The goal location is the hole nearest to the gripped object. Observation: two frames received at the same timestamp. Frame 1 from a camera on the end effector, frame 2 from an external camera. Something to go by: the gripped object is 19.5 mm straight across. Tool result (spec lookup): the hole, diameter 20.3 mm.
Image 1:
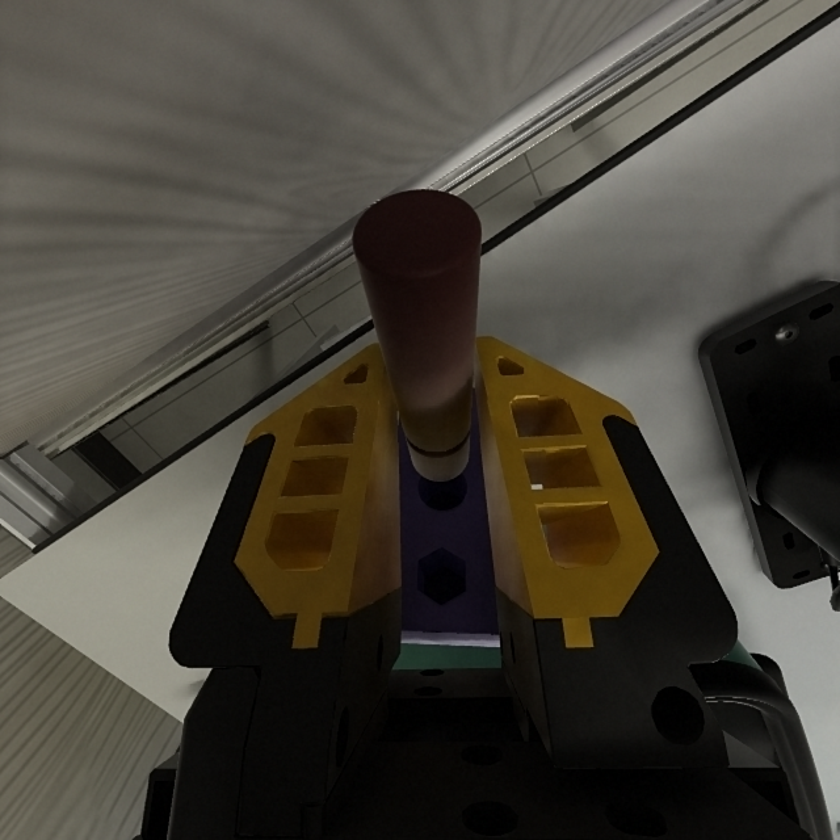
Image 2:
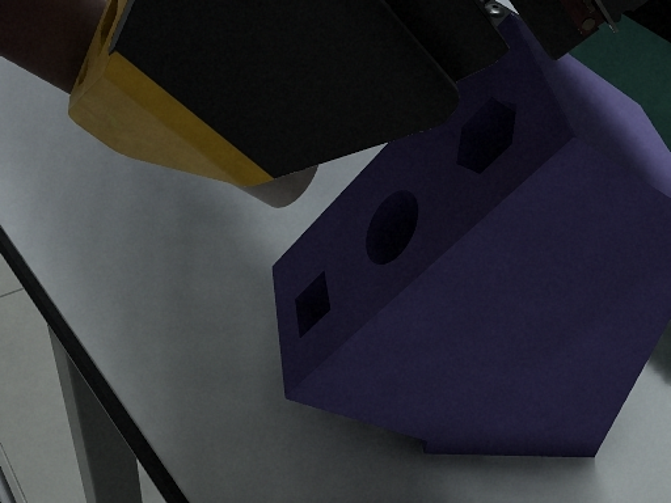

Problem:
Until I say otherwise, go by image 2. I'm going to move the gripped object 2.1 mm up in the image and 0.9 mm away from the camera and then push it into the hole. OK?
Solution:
No. That move goes the wrong way. Tilt the gripped object's back end 5° down in the image and 3° away from the camera, pivoting on its leading end. Shift the gripped object 2.1 mm down in the image and 0.9 mm away from the camera. Then push it straight in.
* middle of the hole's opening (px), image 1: (442, 486)
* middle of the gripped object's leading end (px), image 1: (440, 455)
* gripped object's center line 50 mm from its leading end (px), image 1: (431, 372)
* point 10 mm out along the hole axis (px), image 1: (441, 476)
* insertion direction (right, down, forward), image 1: [0.09, 0.55, 0.83]
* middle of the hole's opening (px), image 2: (391, 227)
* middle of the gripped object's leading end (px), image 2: (295, 172)
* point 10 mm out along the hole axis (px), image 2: (360, 212)
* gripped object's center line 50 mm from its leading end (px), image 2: (105, 58)
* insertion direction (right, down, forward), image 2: [0.79, 0.34, 0.51]
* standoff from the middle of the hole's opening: 31.6 mm
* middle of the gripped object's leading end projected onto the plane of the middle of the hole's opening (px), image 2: (396, 220)
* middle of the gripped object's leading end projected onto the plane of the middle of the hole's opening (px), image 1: (443, 491)
